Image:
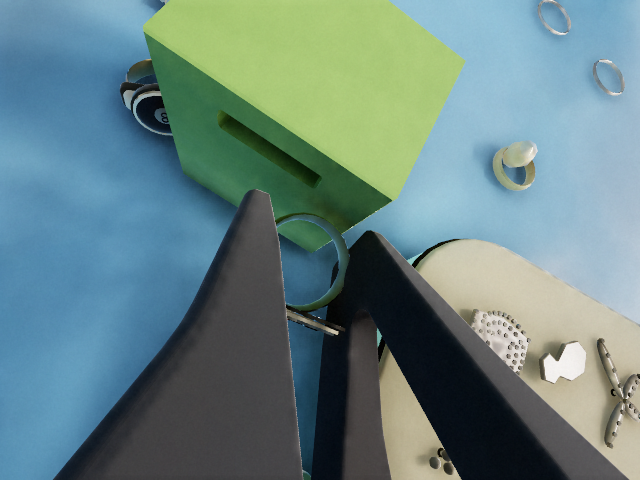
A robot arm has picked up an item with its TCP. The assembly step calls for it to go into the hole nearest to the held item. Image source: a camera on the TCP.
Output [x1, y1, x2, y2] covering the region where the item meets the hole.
[170, 100, 460, 390]
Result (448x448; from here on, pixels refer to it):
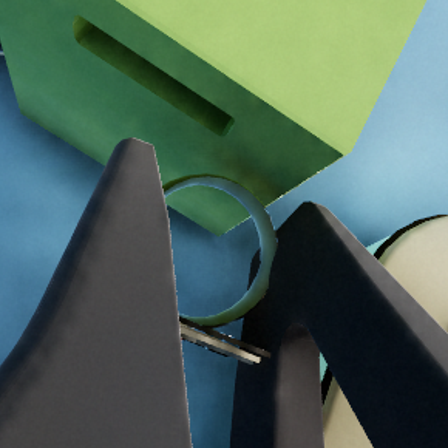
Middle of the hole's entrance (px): (154, 80)
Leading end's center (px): (232, 181)
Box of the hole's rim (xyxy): [72, 10, 239, 139]
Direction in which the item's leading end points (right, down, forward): [0.37, -0.91, 0.22]
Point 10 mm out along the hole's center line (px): (105, 149)
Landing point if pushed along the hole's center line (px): (237, 173)
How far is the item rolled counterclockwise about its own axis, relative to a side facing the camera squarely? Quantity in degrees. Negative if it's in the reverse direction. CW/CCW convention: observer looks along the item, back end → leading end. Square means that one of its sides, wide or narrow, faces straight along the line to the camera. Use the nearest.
-17
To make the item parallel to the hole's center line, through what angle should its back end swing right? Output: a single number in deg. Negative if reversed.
-8
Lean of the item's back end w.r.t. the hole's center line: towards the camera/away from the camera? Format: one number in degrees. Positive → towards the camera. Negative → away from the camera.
-5
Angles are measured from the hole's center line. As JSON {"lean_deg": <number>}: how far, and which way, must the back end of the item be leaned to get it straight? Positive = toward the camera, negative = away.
{"lean_deg": 5}
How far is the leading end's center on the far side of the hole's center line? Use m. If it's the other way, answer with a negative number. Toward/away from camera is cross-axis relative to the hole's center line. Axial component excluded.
0.0092
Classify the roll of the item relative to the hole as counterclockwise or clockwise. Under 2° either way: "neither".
Clockwise
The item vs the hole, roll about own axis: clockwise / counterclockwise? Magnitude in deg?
Clockwise, 8°
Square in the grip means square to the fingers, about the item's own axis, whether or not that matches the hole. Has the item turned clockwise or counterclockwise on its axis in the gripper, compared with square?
Counterclockwise
